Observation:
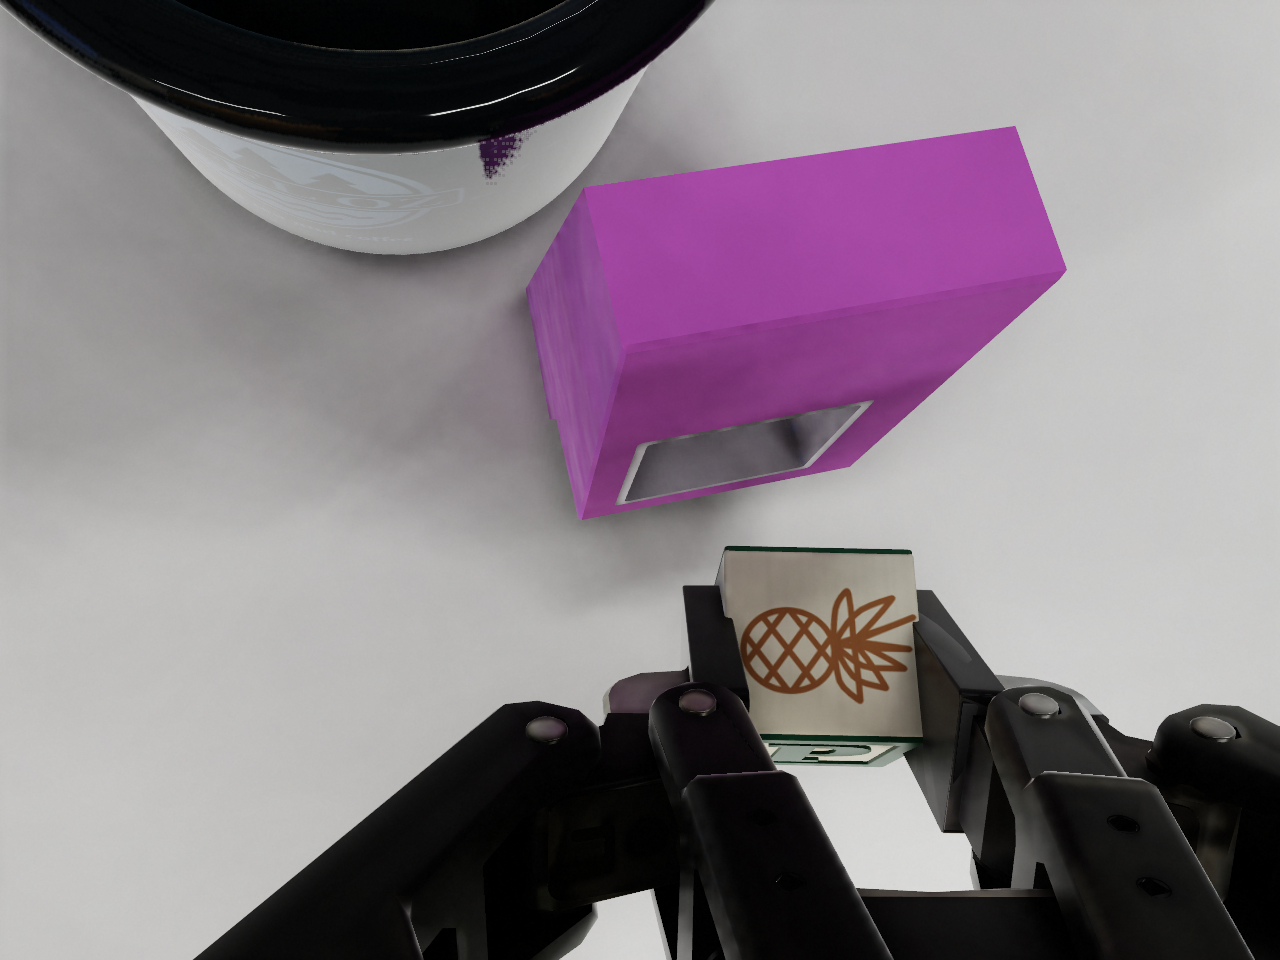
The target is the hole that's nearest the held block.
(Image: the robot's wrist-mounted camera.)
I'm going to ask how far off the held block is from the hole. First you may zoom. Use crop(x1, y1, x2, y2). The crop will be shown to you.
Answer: crop(480, 170, 1110, 800)
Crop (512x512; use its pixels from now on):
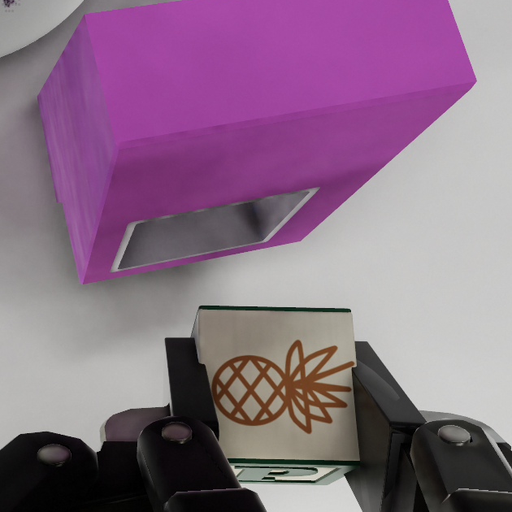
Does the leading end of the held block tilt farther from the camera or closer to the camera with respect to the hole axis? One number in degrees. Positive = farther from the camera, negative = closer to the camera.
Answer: +11
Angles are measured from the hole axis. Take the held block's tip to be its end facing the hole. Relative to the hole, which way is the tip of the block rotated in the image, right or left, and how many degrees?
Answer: Right, 12 degrees
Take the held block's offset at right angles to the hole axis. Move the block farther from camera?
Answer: No
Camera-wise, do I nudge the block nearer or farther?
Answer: nearer
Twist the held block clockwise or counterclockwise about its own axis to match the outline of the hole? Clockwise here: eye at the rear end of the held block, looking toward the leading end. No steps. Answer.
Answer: Clockwise
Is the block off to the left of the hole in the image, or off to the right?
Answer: It's off to the right.
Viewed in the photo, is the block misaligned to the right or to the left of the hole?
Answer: Right
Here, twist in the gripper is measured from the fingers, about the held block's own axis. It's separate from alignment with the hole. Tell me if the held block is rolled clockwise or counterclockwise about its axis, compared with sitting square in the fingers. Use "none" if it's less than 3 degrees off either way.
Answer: none
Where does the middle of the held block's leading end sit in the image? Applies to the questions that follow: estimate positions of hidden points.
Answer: [263, 328]
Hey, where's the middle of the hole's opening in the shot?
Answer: [206, 233]
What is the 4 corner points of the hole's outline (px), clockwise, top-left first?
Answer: [136, 223], [310, 190], [262, 241], [117, 269]
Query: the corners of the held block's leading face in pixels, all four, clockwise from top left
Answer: [198, 304], [352, 308], [318, 349], [187, 346]
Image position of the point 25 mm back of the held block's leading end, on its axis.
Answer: [268, 451]
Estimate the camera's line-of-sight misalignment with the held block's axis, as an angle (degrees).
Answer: 73 degrees
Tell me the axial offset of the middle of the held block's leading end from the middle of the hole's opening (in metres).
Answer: 0.0203 m
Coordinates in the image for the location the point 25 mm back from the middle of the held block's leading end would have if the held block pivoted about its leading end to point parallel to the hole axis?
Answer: [296, 449]
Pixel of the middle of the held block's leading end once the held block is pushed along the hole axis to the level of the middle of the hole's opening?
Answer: [238, 236]
